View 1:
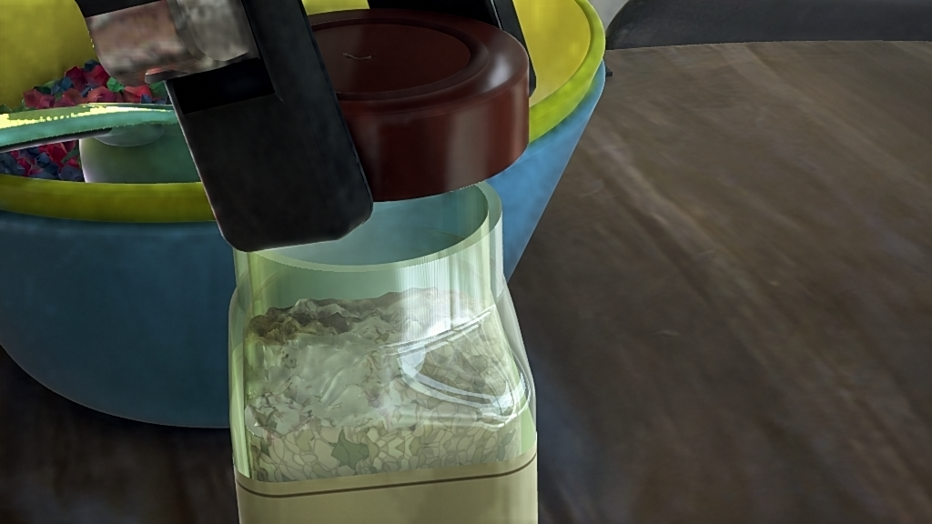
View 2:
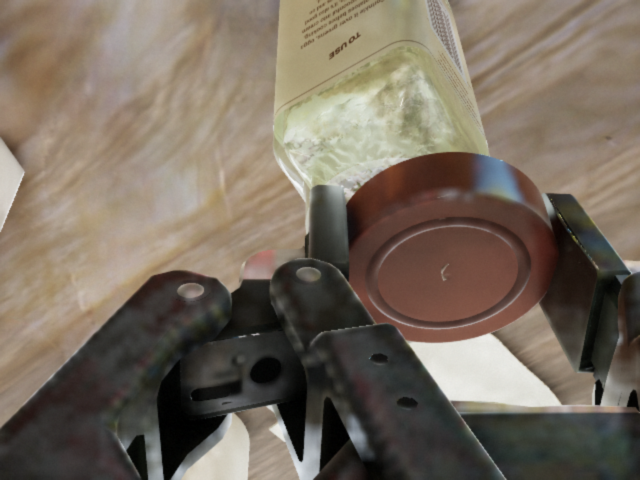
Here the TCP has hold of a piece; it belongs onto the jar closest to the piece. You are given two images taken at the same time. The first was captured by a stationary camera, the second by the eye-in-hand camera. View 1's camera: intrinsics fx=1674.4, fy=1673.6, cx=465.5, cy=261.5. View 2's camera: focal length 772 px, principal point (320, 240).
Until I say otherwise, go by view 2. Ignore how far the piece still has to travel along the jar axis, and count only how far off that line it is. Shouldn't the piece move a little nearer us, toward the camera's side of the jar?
No
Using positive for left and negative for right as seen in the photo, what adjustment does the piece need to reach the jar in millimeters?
+10.2 mm
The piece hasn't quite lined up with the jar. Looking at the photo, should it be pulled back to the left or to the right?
It should be pulled back to the left.
